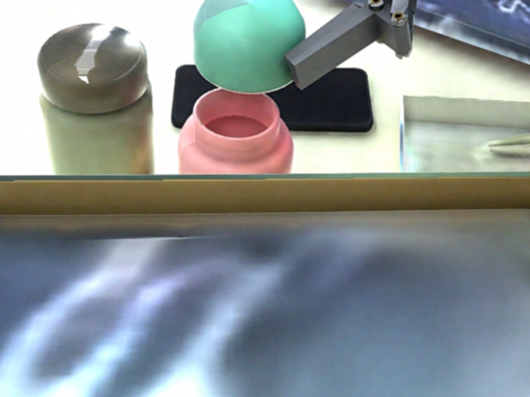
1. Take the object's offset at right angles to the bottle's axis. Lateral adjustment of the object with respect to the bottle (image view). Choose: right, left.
Left

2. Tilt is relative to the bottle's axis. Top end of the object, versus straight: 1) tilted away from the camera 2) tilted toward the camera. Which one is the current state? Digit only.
2

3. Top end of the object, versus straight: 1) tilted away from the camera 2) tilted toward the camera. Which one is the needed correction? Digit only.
1

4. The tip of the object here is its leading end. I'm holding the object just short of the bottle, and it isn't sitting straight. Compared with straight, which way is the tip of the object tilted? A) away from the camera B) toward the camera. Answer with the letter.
A

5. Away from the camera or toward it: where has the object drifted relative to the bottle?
Away from it
